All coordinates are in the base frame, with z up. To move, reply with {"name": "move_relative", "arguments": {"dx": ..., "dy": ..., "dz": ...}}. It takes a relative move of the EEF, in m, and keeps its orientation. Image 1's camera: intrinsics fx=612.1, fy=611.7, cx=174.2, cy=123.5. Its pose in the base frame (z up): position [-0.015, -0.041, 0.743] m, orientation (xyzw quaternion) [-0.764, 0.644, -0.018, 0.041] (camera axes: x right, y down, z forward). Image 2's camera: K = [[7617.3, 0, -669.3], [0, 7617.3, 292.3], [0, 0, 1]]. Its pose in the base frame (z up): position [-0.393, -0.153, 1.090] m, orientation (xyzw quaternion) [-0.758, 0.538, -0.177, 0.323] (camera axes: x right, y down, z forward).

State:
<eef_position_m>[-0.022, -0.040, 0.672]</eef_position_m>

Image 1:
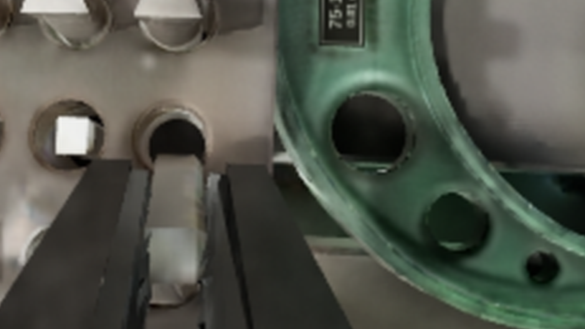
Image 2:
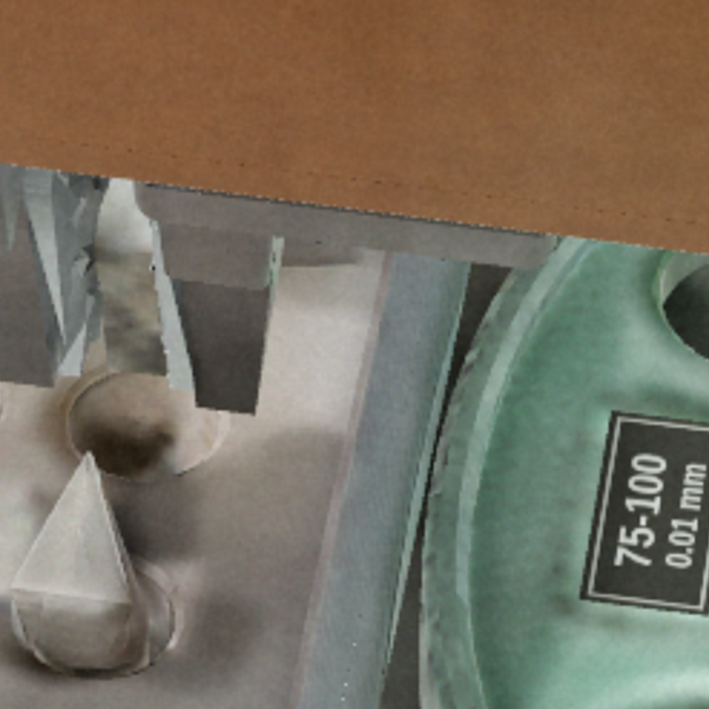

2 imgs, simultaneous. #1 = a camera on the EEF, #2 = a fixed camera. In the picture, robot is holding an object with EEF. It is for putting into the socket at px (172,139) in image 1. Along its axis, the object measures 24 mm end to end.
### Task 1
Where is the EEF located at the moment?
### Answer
[-0.022, -0.040, 0.672]
